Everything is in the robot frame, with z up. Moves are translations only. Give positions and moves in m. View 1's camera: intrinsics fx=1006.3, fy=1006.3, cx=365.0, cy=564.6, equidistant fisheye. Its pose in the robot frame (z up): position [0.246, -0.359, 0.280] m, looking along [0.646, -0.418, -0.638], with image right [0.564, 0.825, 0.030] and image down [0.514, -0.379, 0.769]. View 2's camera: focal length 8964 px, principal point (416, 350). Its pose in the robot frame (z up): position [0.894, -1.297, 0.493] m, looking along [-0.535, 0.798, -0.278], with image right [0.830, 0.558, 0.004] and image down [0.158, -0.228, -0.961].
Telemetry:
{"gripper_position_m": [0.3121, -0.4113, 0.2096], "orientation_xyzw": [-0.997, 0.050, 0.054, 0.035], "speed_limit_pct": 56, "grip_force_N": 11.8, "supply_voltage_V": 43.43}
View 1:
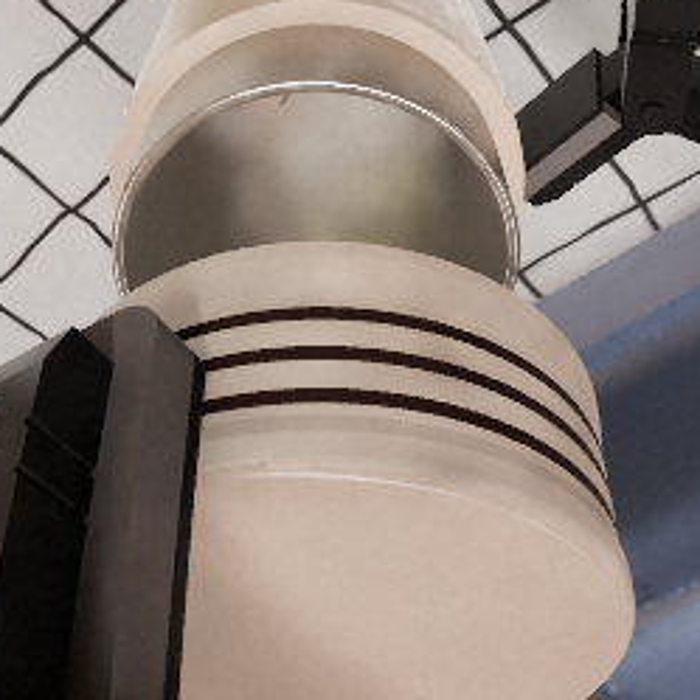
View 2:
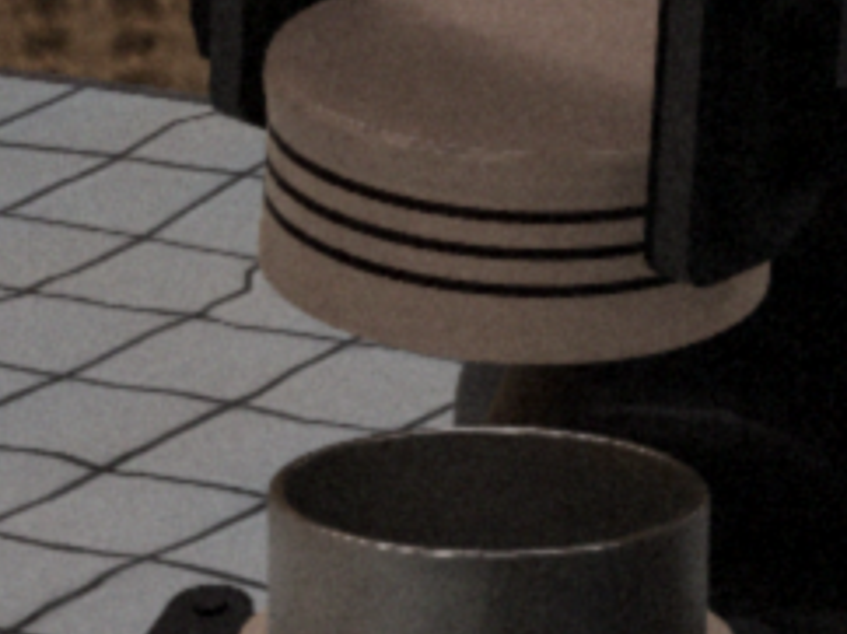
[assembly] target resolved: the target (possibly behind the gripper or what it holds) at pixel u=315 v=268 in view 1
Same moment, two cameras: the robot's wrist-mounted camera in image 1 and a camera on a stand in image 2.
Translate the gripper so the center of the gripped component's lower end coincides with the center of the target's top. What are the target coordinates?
[0.3070, -0.4088, 0.1793]
